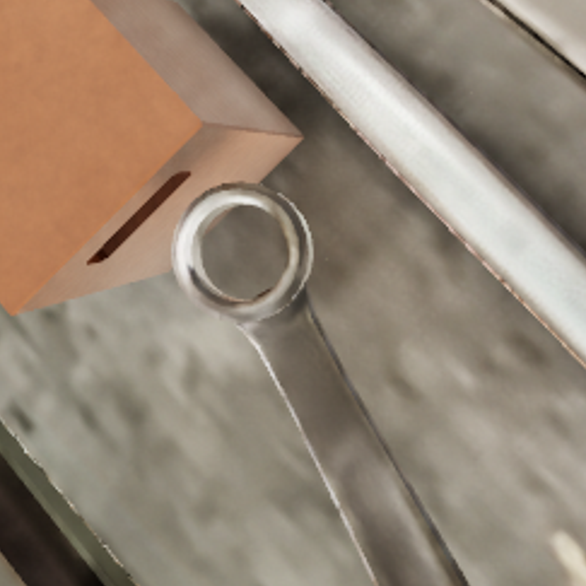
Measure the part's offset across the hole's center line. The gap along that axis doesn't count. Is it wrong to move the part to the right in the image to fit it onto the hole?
Yes

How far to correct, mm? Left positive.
12 mm

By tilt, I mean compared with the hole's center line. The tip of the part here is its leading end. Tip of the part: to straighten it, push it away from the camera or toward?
Away

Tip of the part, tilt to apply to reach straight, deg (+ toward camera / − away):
-2°

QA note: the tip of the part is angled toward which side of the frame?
Right

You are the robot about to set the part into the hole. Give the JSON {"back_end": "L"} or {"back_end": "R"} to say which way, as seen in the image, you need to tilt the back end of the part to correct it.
{"back_end": "R"}

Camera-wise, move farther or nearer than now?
Farther

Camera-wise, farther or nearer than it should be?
Nearer

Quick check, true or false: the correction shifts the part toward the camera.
False
